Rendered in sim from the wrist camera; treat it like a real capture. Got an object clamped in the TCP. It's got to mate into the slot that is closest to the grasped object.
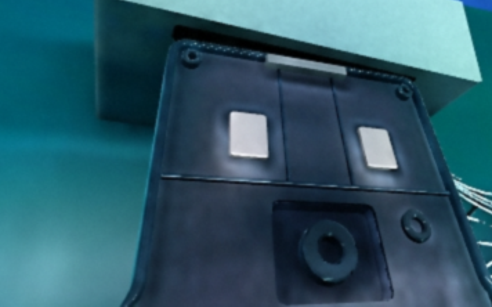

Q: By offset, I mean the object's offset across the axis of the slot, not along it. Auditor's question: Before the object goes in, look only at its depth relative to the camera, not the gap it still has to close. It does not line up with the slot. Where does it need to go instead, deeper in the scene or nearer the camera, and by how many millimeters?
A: Deeper in the scene, 1.7 mm

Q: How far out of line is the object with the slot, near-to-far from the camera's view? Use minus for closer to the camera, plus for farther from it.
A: -1.7 mm

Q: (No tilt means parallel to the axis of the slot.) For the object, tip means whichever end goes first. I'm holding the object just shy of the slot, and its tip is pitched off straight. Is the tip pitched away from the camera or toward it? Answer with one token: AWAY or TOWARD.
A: AWAY

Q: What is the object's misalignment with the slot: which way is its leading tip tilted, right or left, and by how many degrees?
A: Left, 7 degrees

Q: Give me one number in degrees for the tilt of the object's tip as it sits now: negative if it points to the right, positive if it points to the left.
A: +7°
